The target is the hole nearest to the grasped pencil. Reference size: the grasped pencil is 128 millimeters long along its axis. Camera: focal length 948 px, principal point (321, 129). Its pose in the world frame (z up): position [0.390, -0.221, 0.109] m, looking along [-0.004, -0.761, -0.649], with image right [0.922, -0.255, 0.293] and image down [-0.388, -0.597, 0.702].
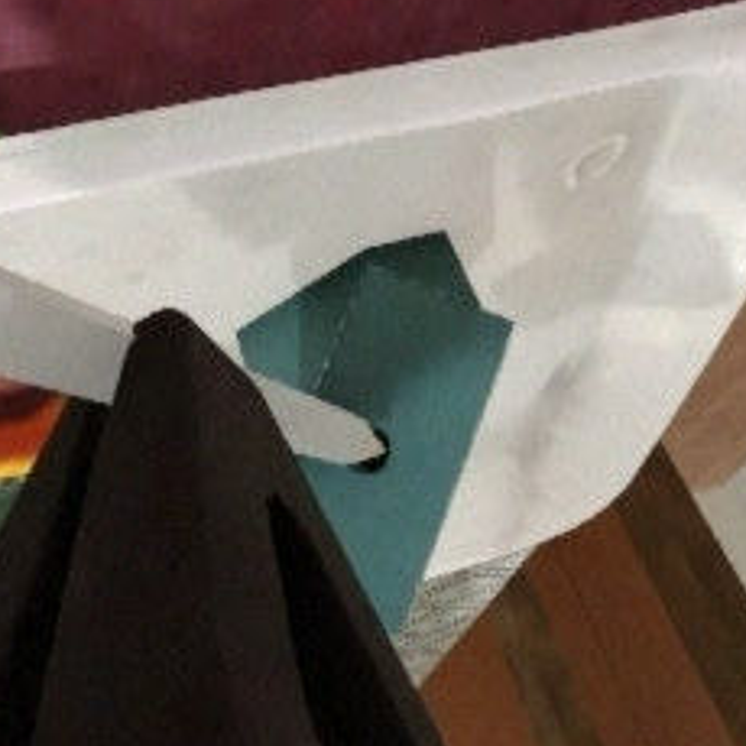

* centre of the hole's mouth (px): (365, 449)
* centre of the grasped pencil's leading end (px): (380, 449)
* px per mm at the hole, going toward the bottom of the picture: 7.5

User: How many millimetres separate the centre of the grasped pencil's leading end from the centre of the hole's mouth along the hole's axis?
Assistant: Unclear from nearly end-on: probably 0 to 12 mm. A look from the side would help.

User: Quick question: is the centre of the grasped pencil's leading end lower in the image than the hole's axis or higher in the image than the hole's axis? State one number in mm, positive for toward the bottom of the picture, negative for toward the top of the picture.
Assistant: 0.2

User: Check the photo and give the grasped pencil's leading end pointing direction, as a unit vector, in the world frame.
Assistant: [0.15, -0.97, -0.19]

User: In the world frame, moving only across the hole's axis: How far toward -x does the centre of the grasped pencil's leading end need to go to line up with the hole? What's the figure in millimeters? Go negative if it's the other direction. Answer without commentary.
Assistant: 2.1

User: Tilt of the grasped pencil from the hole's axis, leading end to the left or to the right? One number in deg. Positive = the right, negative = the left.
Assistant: 11

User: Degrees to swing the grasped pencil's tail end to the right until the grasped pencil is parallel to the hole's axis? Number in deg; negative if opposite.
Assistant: 11

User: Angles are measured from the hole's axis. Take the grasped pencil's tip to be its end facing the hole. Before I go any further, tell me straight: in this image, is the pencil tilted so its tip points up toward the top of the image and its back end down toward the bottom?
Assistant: No

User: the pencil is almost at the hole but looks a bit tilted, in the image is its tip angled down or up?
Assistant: its tip is angled down.

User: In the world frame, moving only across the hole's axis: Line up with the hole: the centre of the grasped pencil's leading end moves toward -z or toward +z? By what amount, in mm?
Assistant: 1.0 mm -z
